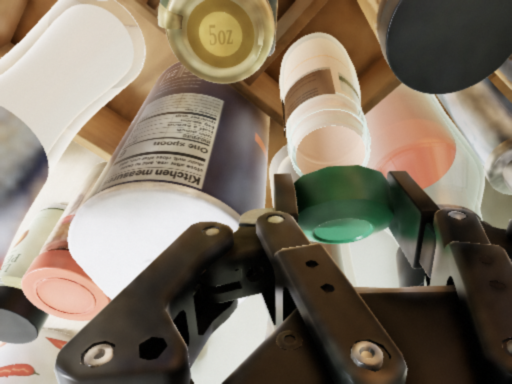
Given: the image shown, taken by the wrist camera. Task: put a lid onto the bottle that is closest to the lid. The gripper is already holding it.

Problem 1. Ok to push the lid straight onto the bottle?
No. Tilt the lid's tail end 22° closer to the camera, pivoting on its leading end. Move the lid 0.30 cm closer to the camera. Then push it straight on.
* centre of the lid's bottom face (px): (336, 192)
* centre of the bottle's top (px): (330, 156)
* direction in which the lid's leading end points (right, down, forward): [-0.02, -0.87, 0.49]
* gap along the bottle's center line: 2.12 cm
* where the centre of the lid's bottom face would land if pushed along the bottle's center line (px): (331, 162)
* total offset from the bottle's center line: 0.30 cm
